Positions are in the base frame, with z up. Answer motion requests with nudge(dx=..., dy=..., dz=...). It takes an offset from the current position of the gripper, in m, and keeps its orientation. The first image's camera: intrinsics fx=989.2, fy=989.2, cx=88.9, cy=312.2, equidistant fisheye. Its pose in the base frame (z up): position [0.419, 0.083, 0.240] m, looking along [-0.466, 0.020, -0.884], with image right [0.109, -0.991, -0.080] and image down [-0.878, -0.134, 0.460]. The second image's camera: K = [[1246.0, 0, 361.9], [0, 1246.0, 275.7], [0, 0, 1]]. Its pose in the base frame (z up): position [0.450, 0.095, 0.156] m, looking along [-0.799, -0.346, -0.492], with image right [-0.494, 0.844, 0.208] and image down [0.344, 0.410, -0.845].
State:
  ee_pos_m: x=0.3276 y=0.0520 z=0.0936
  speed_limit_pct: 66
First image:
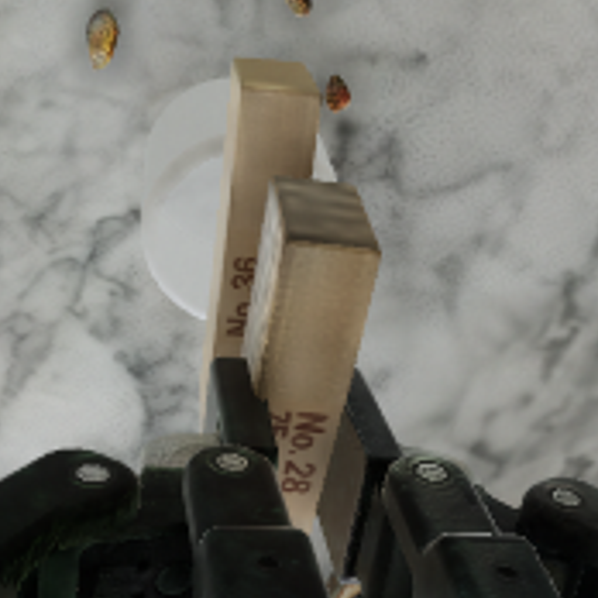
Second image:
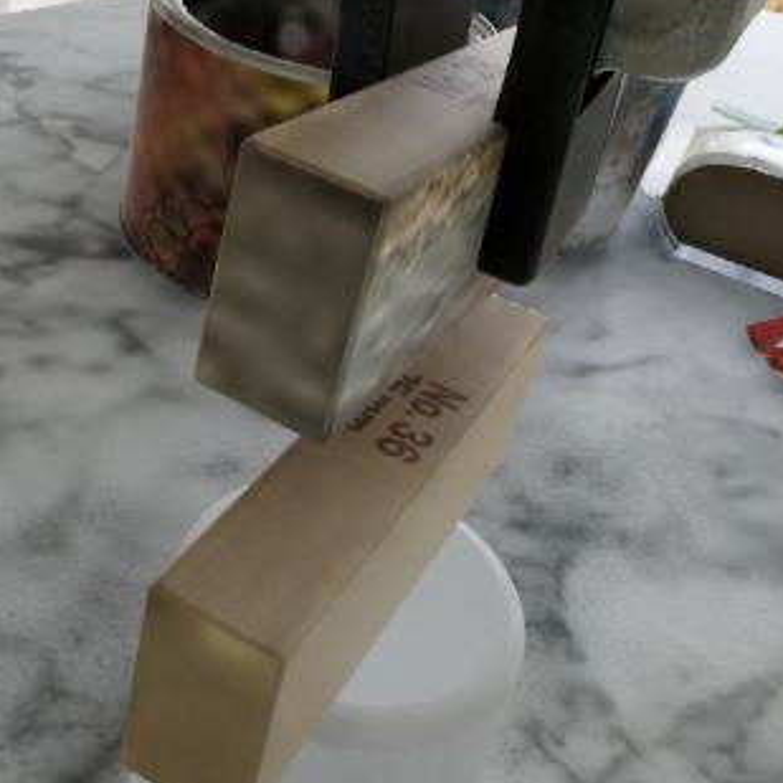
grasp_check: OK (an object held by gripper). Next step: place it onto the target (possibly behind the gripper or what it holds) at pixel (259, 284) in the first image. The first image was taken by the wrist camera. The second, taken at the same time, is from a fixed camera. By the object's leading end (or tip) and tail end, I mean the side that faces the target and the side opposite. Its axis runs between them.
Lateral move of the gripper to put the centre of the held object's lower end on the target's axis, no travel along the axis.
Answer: nudge(dx=0.0104, dy=0.0046, dz=0.0000)
